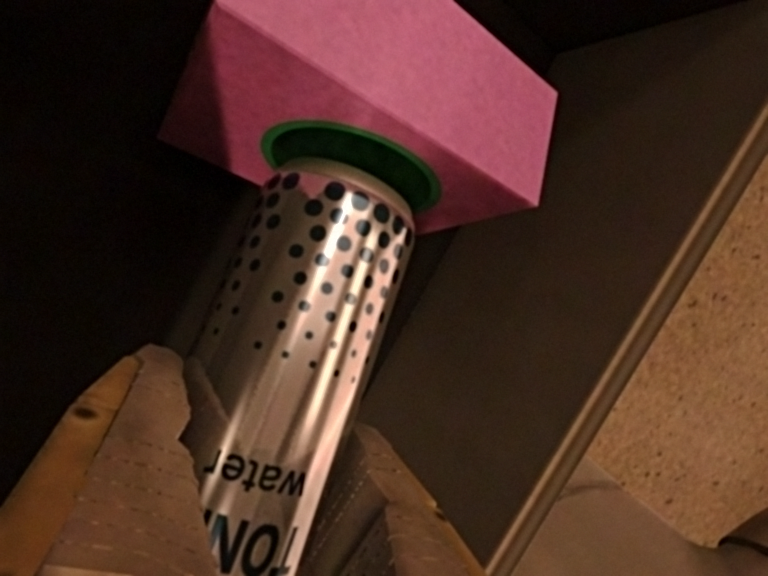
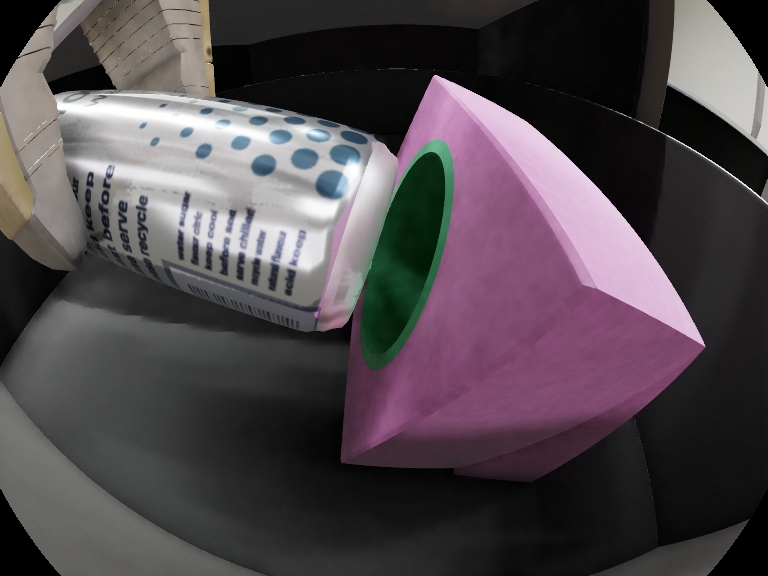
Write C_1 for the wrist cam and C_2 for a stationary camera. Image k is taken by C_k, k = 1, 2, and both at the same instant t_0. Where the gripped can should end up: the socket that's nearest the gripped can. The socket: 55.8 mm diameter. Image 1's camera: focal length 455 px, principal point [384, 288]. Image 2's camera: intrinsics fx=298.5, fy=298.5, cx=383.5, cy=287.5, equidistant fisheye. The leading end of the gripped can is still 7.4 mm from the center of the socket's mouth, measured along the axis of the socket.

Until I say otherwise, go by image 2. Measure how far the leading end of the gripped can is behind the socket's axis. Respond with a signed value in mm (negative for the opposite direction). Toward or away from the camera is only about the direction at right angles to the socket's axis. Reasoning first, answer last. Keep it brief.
Image 2: leading end at [369, 242], socket at [394, 251]
Image 1: leading end at [347, 195], socket at [351, 176]
Let g be the gap along the axis, d the offset away from image 2's camera, and s the offset downward in image 2
s ≈ -0.3 mm
In image 2 it looks 7.0 mm out along the axis: 0.97 g + 0.25 d = 7.0
In image 1 it looks 0.6 mm across the axis (right is positive): -0.97 d + 0.26 s = 0.6
Solving: g = 7.4 mm, d = -0.7 mm
=> -0.7

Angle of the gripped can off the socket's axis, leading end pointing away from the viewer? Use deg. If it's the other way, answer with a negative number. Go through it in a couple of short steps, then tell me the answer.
If it were straight, the gripped can would be seen about 81° from end-on
It's seen about 86° from end-on
Its back end leans 86 - 81 = 5° away from the viewer, so its leading end points toward the viewer
=> -5

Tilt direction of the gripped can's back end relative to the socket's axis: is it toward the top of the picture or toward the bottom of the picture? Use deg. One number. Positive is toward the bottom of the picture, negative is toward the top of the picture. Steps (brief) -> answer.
Leading end at [369, 242]
50 mm back along its center line: [199, 192]
If it were straight, that would be at [190, 197]
The difference has a component of 6.5 px toward the top of the picture
At about 3.71 px/mm, that's 6.5 / 3.71 = 1.8 mm
Its back end leans asin(1.8 / 50) = 2° that way, so its leading end points toward the bottom of the picture
=> -2

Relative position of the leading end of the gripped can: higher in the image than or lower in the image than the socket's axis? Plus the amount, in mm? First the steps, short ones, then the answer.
Leading end at [369, 242], socket at [394, 251]
Gap along the axis ≈ 7.4 mm
Pushed straight in, it lands at [395, 250]
Its miss has a component of 1.0 px toward the top of the picture
Scale that way ≈ 3.75 px/mm
Offset = 1.0 / 3.75 = 0.3 mm
=> 0.3 mm higher
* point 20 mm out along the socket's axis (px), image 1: [336, 230]
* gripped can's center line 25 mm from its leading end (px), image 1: [321, 262]
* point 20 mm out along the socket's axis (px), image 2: [322, 230]
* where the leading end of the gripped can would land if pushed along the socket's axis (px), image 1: [353, 176]

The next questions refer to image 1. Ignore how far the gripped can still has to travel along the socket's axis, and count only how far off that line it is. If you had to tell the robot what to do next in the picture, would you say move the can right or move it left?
I'd say move it left.

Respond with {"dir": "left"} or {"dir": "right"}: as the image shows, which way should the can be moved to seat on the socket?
{"dir": "left"}
